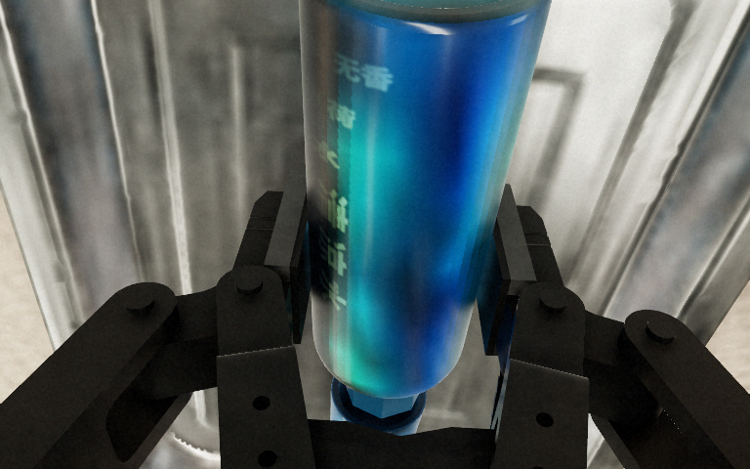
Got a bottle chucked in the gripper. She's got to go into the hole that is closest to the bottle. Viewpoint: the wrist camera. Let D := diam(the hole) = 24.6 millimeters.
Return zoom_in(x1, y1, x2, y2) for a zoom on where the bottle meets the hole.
zoom_in(190, 49, 610, 469)
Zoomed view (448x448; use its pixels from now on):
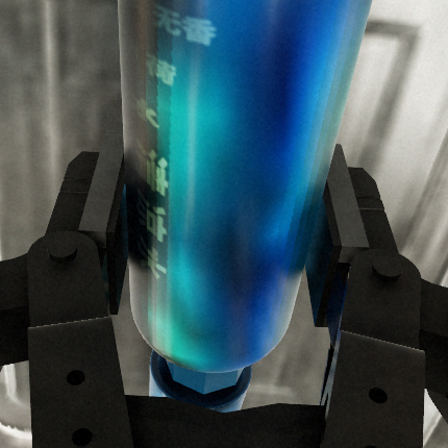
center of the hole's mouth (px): (201, 363)
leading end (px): (205, 355)
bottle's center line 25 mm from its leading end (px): (211, 301)
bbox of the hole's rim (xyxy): [157, 329, 244, 402]
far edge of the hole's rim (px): (207, 330)
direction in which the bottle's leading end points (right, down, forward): [-0.05, 0.70, 0.72]
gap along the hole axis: 6.3 mm
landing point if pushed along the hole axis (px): (203, 369)
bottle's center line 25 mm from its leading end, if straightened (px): (217, 293)

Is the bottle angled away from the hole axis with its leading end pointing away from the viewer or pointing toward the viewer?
away

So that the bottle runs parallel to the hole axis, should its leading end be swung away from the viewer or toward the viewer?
toward

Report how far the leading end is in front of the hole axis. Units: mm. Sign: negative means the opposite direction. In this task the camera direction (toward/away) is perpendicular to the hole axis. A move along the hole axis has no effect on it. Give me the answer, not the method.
1.6

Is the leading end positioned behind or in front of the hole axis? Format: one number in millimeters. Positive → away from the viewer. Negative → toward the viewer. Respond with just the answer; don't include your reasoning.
-1.6
